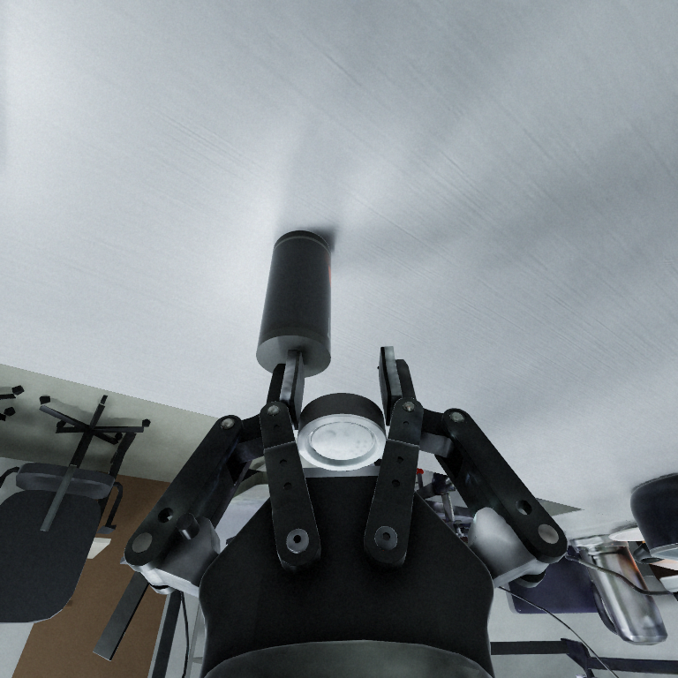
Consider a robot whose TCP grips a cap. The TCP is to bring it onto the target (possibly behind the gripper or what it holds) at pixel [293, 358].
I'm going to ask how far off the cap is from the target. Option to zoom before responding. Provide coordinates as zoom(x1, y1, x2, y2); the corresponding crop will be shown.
zoom(250, 270, 510, 530)
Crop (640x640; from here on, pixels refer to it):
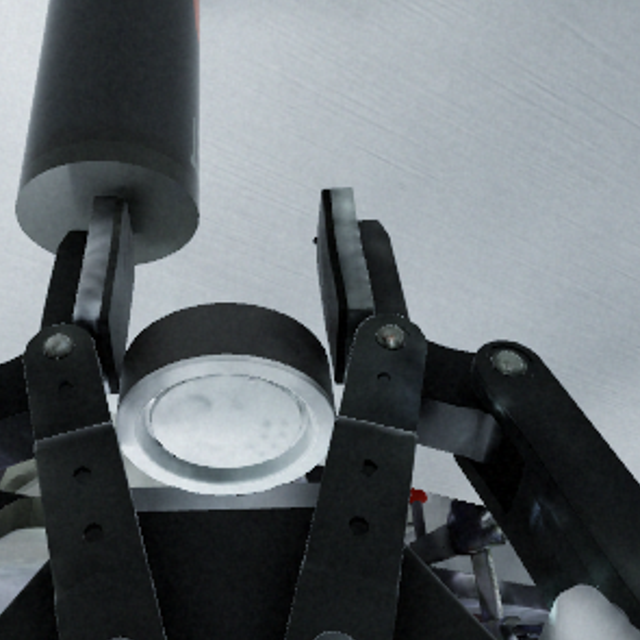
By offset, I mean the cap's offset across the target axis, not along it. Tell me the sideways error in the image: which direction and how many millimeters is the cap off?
Right, 25.3 mm
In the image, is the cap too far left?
No
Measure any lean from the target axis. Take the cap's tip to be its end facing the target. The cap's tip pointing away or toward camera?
away
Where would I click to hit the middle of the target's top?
(108, 218)
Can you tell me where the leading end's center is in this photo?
(225, 375)
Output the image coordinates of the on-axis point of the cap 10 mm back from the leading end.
(226, 418)
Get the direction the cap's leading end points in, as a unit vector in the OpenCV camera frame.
[0.00, -0.60, 0.80]
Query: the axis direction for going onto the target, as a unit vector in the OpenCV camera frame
[-0.01, -0.78, 0.62]
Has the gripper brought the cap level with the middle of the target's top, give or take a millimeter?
no
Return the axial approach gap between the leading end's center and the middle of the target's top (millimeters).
37.5
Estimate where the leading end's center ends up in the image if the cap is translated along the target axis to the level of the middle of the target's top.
(222, 217)
